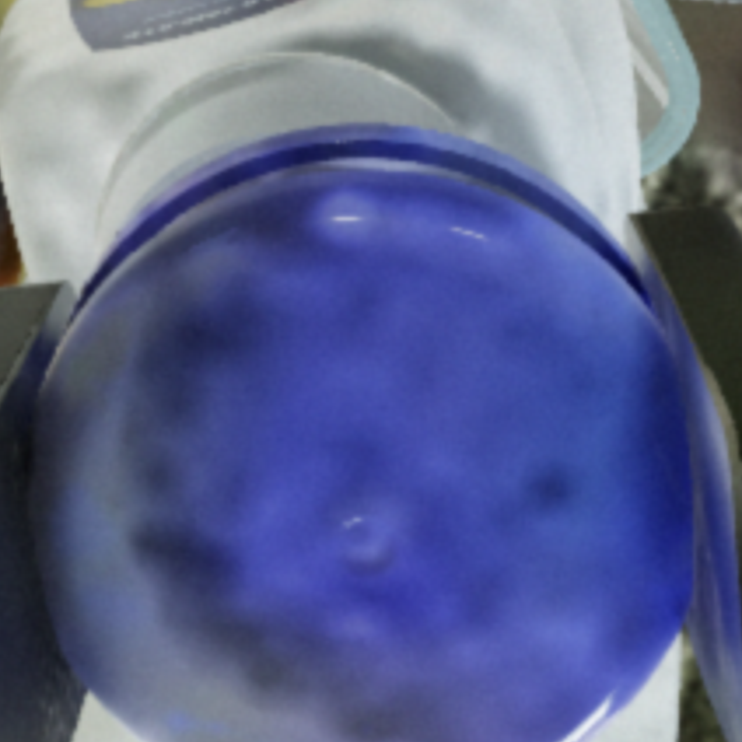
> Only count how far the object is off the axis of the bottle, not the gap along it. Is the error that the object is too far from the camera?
No

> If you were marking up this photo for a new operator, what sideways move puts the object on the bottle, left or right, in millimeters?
Left, 5.1 mm

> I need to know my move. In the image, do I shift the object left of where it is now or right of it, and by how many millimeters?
Left of it, 5.1 mm
